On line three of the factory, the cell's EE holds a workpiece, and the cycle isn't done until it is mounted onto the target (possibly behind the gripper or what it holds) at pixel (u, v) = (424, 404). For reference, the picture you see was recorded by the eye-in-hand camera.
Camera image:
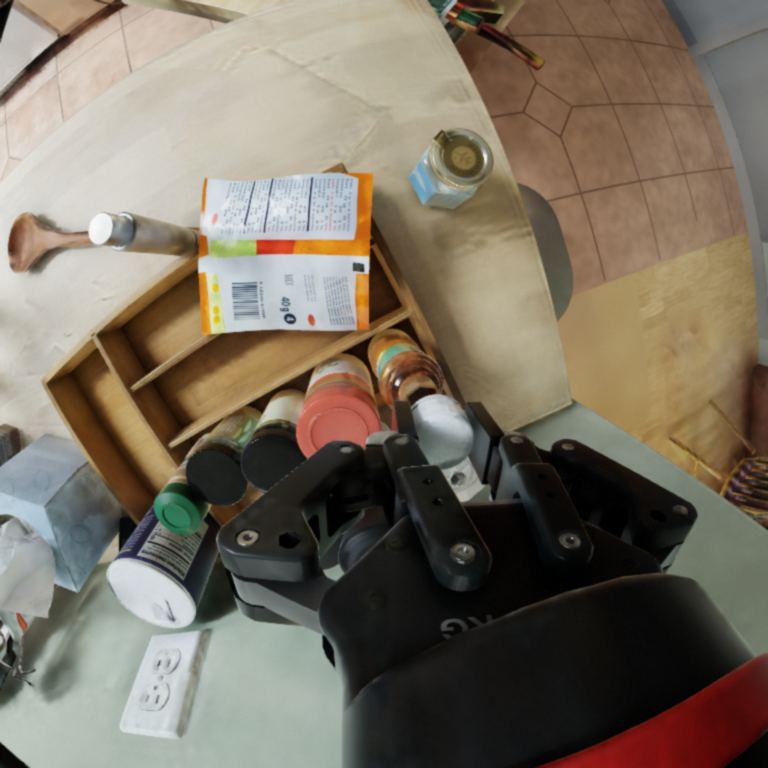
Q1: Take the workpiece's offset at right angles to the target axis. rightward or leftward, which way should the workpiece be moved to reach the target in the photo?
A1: rightward
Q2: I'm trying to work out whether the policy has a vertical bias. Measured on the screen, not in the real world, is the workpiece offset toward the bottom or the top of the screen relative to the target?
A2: Top
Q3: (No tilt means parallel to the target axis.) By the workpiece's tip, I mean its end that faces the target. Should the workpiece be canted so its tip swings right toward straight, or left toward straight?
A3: Left
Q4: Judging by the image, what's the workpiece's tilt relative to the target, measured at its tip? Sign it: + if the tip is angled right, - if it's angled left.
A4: 4°
